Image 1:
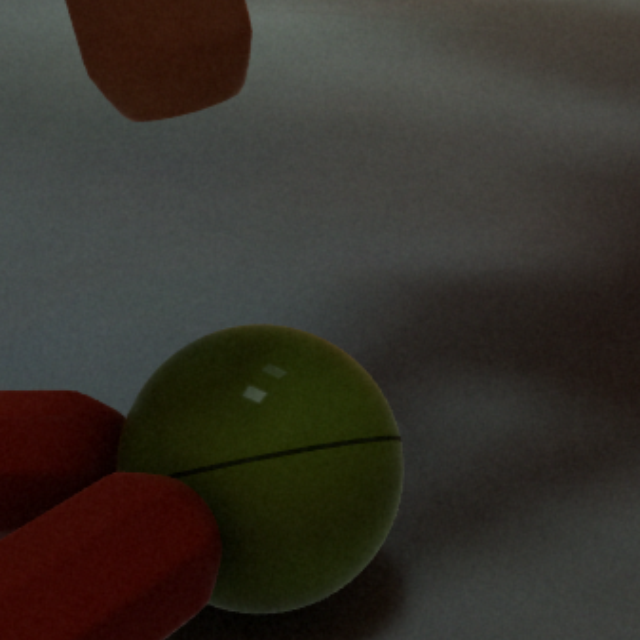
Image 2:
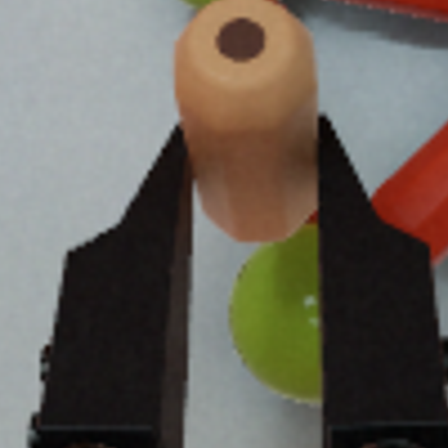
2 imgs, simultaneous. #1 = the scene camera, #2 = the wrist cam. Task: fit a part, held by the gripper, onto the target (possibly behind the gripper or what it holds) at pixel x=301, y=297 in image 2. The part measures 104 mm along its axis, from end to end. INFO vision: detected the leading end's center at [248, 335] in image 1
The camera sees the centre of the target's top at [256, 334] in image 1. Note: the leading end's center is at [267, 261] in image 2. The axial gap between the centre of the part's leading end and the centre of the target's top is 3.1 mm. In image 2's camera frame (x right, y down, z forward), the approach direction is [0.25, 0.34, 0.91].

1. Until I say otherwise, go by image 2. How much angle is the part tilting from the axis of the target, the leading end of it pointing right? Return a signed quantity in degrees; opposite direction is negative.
-10.3

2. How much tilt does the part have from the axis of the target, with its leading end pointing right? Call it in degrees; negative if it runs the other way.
-10.3

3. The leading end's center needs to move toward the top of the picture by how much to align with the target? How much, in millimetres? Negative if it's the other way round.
-6.2

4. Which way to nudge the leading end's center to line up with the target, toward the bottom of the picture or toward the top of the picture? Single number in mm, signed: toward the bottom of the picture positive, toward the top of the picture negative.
6.2

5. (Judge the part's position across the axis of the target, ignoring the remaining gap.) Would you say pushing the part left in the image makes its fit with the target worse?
Yes

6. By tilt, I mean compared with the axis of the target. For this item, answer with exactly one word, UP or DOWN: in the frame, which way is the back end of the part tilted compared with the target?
UP

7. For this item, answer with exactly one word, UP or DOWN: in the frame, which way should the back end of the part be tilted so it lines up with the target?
DOWN

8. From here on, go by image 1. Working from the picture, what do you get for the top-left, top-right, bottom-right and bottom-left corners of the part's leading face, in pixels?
[161, 328], [330, 286], [346, 342], [155, 390]

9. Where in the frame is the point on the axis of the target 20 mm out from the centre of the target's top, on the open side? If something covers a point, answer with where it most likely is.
[251, 168]

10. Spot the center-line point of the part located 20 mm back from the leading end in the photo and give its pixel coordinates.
[201, 163]

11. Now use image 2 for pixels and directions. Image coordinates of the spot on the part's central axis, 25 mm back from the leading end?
[261, 207]

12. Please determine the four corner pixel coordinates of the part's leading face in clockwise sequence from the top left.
[263, 185], [350, 255], [272, 340], [185, 266]

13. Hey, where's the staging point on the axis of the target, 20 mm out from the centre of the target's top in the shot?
[277, 276]

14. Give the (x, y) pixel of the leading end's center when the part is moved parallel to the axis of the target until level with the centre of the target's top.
[271, 265]

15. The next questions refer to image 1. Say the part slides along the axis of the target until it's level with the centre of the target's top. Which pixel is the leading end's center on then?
[249, 361]
